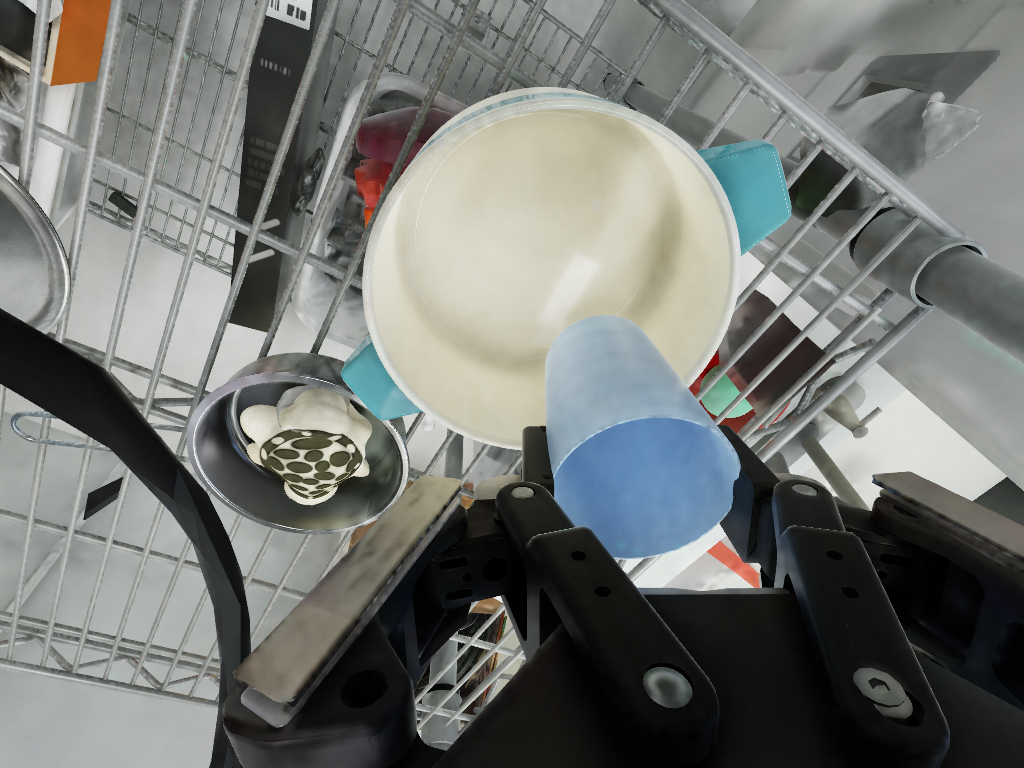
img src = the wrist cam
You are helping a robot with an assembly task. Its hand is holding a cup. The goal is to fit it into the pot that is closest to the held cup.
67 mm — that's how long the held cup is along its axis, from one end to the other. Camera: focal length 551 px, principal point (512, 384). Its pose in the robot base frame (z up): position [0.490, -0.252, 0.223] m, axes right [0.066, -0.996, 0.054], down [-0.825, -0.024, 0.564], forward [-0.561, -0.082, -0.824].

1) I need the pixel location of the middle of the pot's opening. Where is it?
(553, 308)
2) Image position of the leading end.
(598, 362)
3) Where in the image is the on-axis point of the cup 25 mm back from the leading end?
(612, 402)
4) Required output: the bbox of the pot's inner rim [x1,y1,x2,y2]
[370, 108, 733, 446]
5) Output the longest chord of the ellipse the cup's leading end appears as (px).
109
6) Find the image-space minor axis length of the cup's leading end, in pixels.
91
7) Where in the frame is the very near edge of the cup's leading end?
(585, 316)
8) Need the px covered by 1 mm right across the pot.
3.0
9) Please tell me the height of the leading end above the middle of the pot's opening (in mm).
1.1
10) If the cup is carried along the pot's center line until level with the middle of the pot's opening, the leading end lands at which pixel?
(597, 360)
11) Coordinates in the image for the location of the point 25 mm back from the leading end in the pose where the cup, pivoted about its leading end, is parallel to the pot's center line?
(613, 404)
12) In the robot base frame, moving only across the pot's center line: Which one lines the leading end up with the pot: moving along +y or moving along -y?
+y
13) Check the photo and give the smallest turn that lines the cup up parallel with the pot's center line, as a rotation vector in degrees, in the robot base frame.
[1, -2, 0]
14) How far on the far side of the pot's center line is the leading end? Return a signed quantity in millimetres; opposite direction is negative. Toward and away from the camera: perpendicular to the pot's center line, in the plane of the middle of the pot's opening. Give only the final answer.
25.1
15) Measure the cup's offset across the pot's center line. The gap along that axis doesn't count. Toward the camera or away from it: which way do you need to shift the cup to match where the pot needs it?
Toward
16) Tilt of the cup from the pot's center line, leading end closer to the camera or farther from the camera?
farther
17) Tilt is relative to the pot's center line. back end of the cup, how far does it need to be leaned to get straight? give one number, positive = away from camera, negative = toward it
+2.2°
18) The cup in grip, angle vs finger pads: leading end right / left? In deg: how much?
2.9° left
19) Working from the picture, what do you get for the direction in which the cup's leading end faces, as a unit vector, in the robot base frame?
[-0.03, -0.02, -1.00]
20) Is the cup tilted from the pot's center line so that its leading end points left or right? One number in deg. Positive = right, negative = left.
0.2
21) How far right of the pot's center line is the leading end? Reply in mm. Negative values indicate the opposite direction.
9.3
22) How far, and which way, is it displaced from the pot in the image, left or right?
9.3 mm right
